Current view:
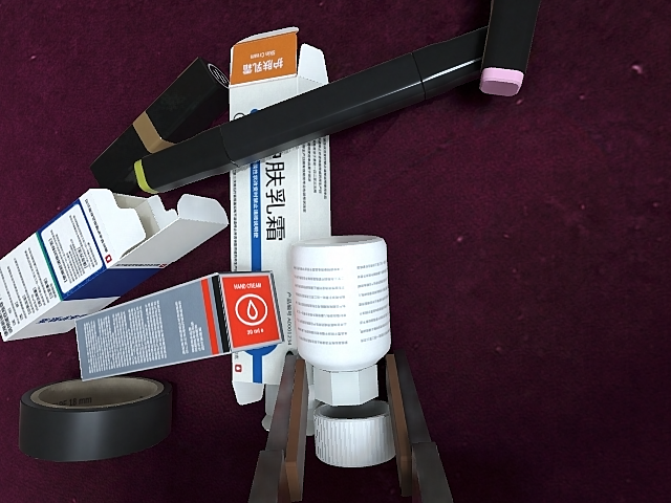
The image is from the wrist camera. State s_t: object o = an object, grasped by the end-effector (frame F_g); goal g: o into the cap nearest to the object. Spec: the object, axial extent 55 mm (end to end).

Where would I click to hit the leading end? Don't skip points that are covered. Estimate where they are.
x=346, y=392

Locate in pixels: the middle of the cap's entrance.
x=354, y=408

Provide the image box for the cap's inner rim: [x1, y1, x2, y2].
[318, 400, 390, 419]

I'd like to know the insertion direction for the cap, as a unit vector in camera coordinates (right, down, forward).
[0.06, 1.00, -0.05]

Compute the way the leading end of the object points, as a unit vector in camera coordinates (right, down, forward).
[0.06, 0.99, 0.11]

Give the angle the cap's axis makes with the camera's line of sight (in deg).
75.5°

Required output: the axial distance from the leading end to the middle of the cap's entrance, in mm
5.4 mm

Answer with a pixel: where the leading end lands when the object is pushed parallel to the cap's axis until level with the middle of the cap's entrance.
x=347, y=407

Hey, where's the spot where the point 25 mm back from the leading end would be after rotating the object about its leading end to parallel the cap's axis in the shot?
x=342, y=322

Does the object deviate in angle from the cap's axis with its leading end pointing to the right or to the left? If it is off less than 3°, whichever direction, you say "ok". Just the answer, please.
ok

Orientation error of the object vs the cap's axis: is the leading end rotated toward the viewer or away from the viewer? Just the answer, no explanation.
Away

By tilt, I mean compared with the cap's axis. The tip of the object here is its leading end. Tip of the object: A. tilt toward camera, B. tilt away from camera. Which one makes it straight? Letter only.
A

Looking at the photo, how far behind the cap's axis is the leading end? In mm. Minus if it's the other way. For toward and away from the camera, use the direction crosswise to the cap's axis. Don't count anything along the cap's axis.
2.1
